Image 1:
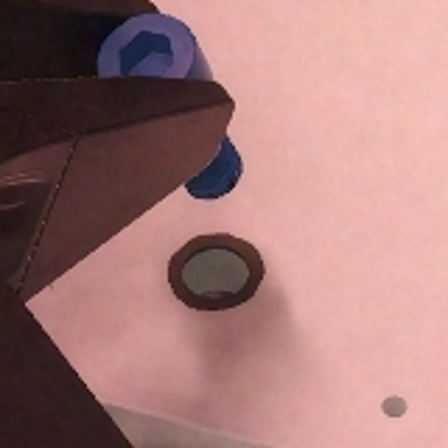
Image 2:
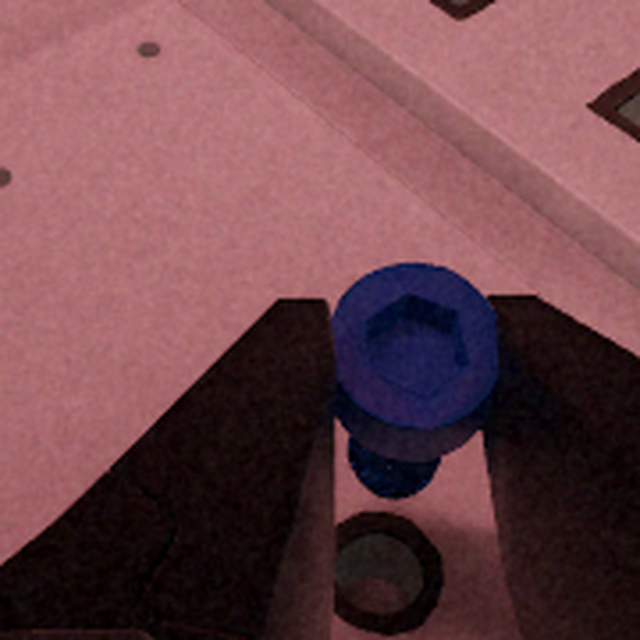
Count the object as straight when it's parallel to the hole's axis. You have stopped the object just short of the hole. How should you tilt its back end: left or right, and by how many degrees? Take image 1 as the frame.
Right, 16°

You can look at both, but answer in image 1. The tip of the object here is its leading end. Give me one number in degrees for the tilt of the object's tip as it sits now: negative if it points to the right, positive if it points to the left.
-16°

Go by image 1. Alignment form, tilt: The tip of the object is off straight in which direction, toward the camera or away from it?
The tip is off straight by 6° away from the camera.

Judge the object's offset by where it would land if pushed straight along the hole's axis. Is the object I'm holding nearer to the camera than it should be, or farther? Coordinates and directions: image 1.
It's farther than it should be.

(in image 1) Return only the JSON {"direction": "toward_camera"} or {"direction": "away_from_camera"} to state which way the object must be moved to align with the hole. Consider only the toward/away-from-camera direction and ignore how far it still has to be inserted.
{"direction": "toward_camera"}
